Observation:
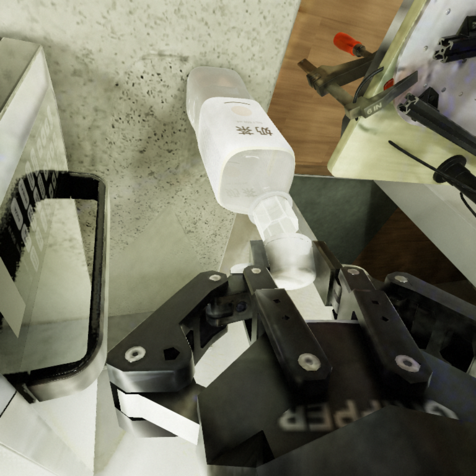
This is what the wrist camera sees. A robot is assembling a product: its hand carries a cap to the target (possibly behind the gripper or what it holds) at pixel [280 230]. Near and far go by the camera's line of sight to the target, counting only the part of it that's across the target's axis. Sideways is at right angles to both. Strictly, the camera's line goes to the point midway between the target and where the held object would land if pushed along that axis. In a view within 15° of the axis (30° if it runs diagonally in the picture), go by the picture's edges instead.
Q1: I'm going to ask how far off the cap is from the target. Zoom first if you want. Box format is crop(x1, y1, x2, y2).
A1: crop(240, 200, 340, 300)
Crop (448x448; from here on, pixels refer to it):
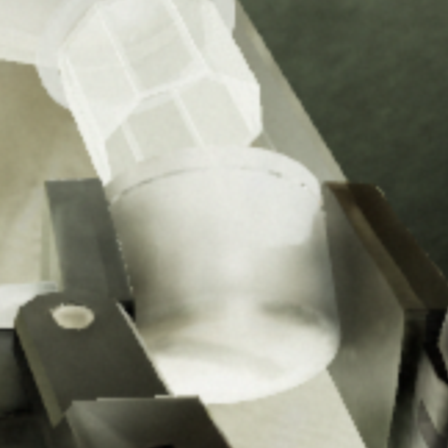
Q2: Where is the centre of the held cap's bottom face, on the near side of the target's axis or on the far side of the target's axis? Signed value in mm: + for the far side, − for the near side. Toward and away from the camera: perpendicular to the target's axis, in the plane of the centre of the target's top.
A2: -2
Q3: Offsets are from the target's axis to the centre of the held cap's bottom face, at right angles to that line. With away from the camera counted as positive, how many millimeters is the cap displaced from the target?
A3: -2 mm
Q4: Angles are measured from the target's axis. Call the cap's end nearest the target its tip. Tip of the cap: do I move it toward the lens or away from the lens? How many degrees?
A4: Away from the lens, 3°
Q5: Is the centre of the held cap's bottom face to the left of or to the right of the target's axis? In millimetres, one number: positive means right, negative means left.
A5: -1
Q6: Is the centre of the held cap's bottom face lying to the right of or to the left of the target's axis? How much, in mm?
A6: 1 mm left
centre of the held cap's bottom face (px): (204, 206)
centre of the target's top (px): (181, 137)
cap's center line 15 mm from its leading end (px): (214, 307)
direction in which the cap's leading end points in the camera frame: [0.01, -0.85, 0.52]
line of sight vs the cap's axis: 61 degrees
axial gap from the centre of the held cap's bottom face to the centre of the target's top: 14 mm
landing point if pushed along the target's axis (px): (168, 132)
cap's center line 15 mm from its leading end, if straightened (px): (248, 294)
